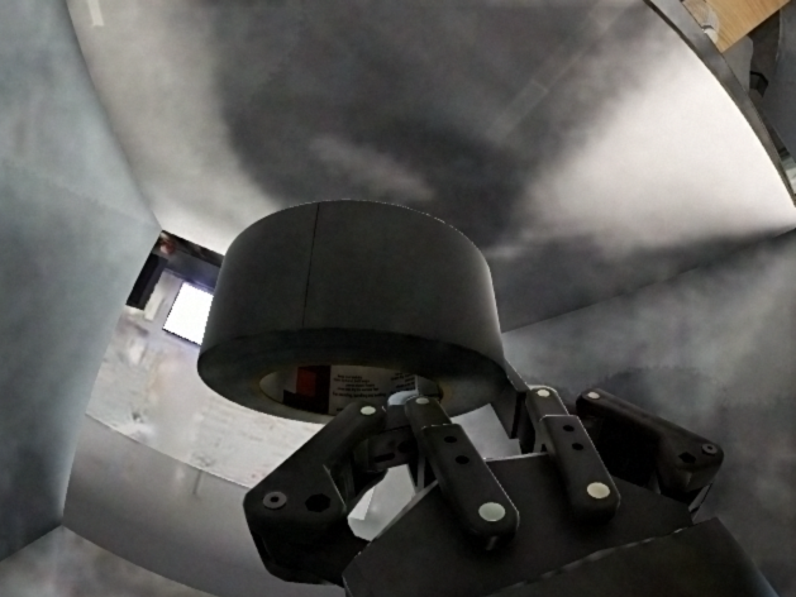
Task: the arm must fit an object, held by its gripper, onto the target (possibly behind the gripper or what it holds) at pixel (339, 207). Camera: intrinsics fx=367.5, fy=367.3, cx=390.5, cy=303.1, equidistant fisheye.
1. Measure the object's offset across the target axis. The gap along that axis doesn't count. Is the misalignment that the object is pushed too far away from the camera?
Yes

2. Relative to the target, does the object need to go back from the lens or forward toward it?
Forward toward the lens, 10.1 mm.

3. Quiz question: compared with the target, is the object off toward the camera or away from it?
Away from it

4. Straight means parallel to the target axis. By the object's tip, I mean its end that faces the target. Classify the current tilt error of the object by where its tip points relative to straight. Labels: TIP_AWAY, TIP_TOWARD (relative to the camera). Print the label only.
TIP_AWAY

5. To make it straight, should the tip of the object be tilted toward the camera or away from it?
The tip should be tilted 15° toward the camera.

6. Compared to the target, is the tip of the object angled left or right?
Left.

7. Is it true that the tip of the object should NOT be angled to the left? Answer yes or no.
yes

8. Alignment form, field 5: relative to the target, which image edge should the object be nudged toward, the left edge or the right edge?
Left edge
